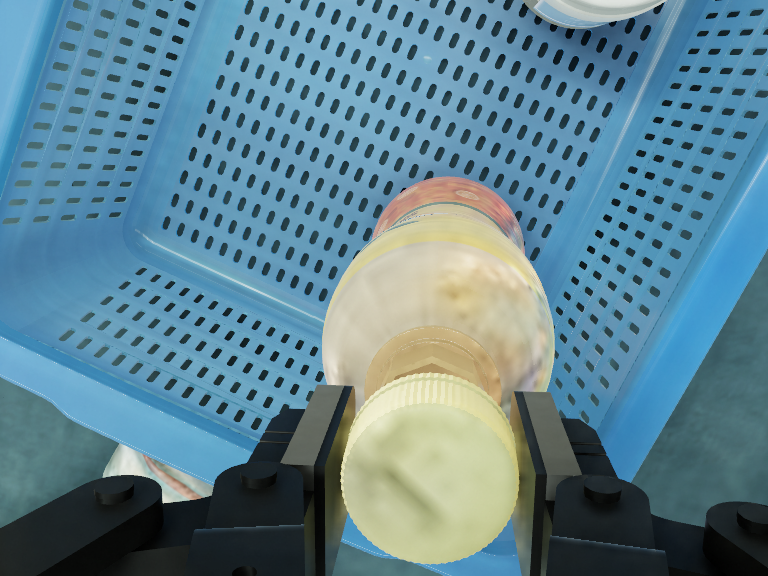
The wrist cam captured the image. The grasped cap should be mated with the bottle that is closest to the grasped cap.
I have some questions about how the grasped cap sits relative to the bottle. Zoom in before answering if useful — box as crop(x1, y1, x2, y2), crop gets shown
crop(250, 190, 560, 500)
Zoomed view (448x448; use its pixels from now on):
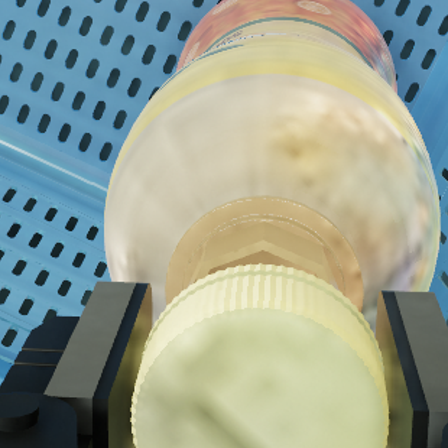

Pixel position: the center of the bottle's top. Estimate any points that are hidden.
[261, 320]

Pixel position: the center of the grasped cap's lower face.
[261, 379]

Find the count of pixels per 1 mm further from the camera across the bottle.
6.3

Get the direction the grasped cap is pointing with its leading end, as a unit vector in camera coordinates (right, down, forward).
[0.07, -0.20, 0.98]

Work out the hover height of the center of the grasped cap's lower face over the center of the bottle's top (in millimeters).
30 mm

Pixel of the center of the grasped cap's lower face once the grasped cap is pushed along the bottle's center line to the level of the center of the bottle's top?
[266, 296]

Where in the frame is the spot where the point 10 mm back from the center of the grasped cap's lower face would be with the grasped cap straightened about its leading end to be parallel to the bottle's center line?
[259, 414]

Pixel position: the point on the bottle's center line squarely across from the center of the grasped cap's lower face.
[255, 407]

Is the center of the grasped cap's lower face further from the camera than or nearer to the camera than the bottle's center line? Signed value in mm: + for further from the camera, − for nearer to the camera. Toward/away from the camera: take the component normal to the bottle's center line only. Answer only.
-4

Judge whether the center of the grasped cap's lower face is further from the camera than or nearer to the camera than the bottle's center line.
Nearer

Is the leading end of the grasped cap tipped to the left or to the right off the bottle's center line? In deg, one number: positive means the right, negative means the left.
-1
